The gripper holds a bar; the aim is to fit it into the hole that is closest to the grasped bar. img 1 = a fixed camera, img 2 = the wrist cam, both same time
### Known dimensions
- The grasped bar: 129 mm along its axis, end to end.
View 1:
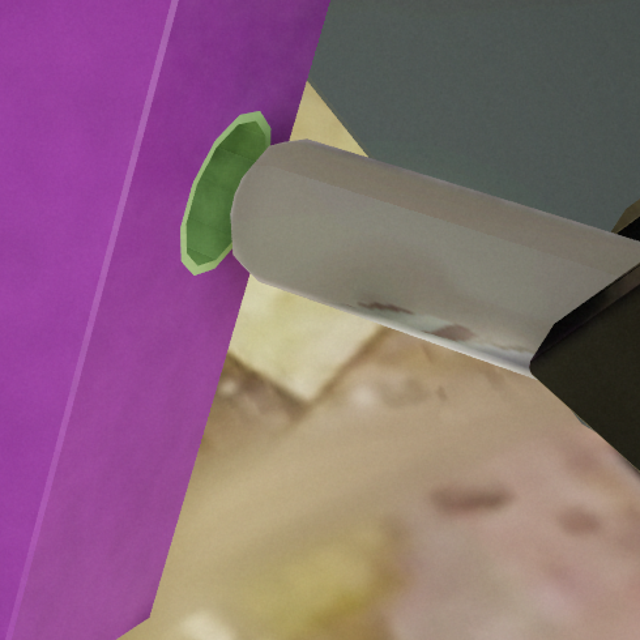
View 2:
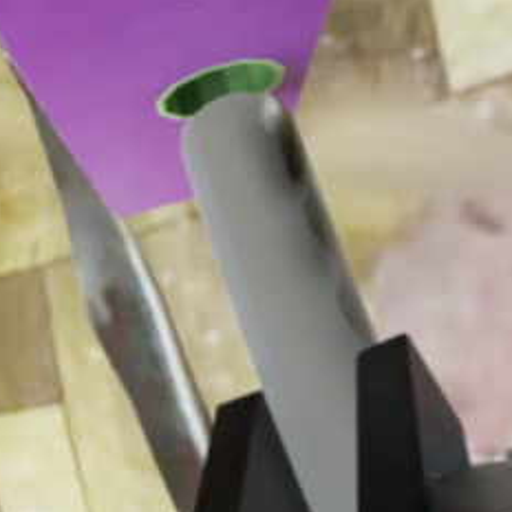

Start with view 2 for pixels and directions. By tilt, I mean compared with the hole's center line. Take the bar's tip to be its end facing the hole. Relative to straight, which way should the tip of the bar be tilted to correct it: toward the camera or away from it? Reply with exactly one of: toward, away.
toward
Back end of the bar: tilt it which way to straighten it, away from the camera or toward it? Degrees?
Away from the camera, 2.8°
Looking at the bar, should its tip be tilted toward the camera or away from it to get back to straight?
toward
